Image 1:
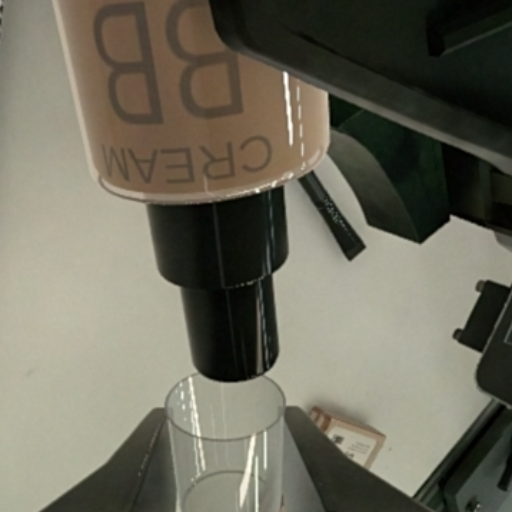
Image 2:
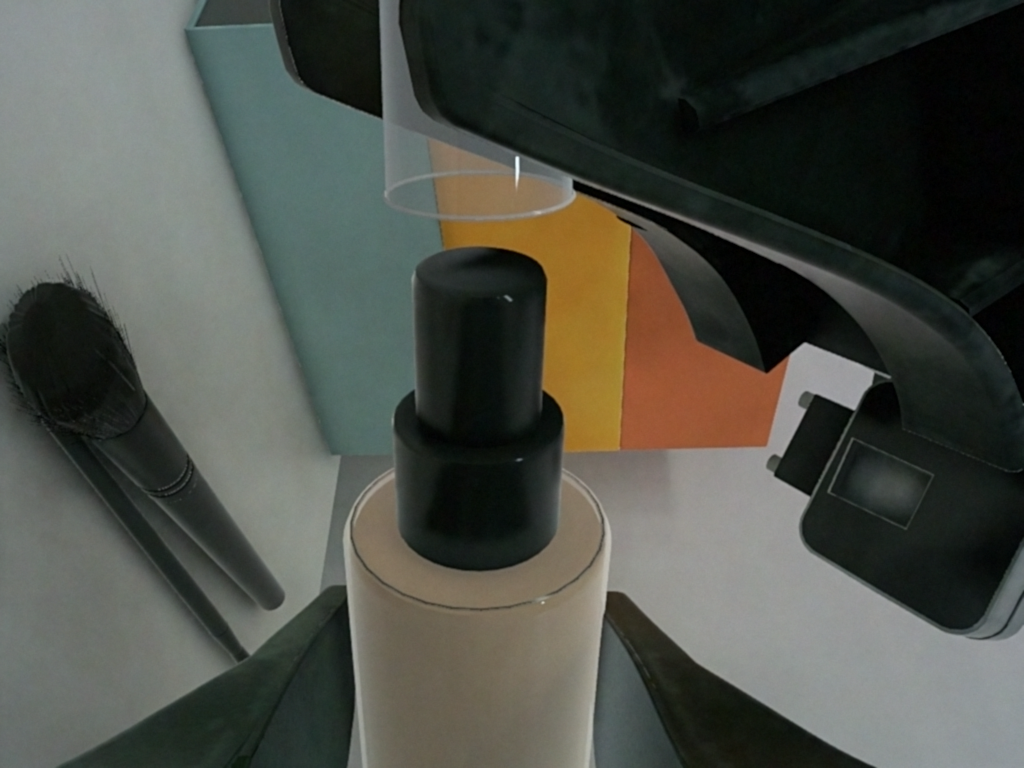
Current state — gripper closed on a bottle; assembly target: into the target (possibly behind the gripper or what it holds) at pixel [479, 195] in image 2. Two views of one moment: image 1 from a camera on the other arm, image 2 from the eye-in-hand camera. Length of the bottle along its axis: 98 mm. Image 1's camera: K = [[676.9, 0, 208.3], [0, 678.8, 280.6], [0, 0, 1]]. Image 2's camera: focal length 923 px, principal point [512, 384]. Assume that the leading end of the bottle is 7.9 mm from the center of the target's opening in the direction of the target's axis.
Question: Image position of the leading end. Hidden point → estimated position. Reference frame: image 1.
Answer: [236, 359]
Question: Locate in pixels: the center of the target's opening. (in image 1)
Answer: [225, 400]
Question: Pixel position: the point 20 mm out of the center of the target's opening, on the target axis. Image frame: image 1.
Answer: [220, 306]
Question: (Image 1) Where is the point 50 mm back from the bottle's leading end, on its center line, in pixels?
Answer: [199, 82]
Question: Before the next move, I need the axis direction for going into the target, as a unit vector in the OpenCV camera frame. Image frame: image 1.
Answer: [0.05, 0.90, 0.44]
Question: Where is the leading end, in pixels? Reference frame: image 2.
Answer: [480, 267]
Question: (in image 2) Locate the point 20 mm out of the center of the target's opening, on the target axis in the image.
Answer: [481, 350]
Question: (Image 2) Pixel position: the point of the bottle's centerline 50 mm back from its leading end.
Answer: [477, 585]
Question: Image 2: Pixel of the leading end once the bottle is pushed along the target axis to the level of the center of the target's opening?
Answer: [479, 201]
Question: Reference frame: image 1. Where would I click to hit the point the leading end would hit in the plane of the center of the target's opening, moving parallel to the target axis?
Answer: [237, 394]
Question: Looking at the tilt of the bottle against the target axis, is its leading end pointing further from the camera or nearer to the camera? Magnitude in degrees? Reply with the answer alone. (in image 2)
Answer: Nearer, 5°
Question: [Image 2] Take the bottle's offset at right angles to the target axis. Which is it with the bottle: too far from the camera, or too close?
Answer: Too close to the camera, 3 mm.
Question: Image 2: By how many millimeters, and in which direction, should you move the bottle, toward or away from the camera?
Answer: 3 mm away from the camera
